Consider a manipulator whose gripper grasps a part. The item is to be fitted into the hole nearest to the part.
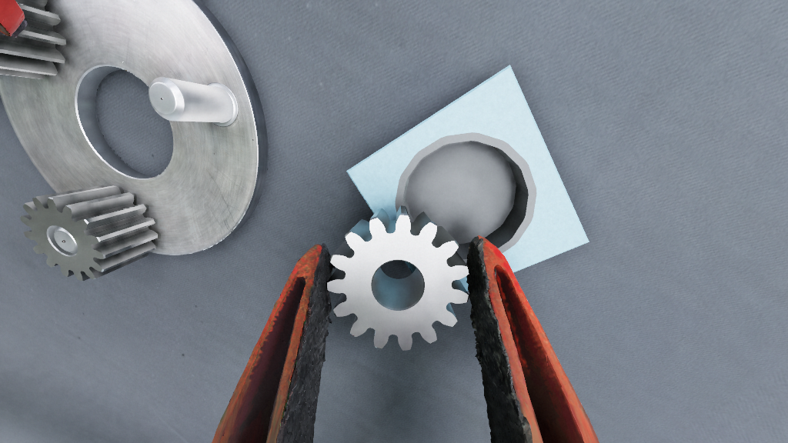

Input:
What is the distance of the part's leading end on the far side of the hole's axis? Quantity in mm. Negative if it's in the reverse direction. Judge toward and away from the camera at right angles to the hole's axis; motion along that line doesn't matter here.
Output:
22
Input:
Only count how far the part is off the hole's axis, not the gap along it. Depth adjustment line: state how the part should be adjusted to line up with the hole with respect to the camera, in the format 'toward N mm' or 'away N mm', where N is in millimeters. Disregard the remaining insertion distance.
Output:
toward 22 mm
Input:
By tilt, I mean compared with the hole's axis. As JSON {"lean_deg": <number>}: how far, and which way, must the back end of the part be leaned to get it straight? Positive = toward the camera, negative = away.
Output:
{"lean_deg": -11}
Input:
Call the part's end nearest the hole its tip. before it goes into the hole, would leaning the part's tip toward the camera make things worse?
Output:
no
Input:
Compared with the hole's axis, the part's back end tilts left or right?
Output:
right
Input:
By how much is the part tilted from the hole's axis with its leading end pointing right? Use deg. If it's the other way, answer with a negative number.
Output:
-7
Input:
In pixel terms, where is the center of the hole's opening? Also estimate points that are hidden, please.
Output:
(462, 204)
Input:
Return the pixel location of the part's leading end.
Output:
(398, 260)
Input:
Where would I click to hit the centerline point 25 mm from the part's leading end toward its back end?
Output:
(397, 285)
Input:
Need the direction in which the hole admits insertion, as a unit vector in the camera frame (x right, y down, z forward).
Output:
[0.15, -0.33, 0.93]
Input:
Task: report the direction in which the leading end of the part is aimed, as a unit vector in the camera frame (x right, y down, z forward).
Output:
[0.02, -0.15, 0.99]
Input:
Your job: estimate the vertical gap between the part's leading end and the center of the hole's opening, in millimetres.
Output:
6 mm
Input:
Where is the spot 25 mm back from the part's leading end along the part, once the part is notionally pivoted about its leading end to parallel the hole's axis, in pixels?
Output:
(387, 299)
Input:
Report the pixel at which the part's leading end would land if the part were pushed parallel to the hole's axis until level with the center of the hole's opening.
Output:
(400, 252)
